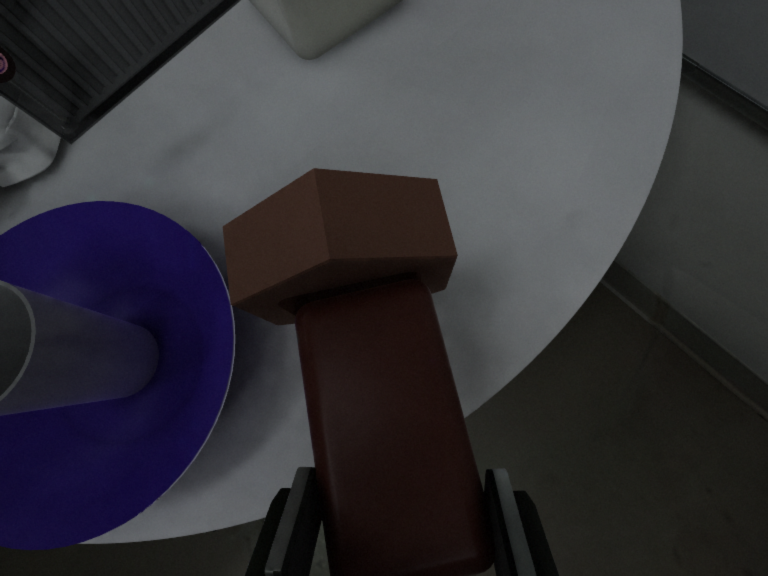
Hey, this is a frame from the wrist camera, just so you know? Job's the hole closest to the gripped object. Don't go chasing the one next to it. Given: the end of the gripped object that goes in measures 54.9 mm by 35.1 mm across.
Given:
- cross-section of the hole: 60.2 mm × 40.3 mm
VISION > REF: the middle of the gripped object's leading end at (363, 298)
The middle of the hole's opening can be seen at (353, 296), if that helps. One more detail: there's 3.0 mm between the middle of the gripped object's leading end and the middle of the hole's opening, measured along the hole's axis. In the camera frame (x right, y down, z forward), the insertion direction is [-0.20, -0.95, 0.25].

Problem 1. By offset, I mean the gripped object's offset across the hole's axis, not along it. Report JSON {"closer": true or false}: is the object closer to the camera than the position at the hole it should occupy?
{"closer": true}
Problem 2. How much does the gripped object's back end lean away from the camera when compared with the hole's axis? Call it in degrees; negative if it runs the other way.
-3
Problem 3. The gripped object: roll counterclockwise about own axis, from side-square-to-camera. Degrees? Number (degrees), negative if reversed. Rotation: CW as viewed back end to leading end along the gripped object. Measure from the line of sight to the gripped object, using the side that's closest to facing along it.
5
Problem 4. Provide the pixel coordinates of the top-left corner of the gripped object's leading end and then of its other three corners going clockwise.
(298, 302), (418, 274), (419, 294), (316, 318)
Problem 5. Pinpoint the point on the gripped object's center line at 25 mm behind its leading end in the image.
(374, 356)
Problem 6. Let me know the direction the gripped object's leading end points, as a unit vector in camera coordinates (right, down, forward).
[-0.20, -0.93, 0.31]
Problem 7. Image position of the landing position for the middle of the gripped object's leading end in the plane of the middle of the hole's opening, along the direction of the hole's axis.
(362, 291)
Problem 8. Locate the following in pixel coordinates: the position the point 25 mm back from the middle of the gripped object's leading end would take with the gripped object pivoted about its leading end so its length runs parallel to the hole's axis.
(374, 356)
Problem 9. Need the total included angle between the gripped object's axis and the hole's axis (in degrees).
3
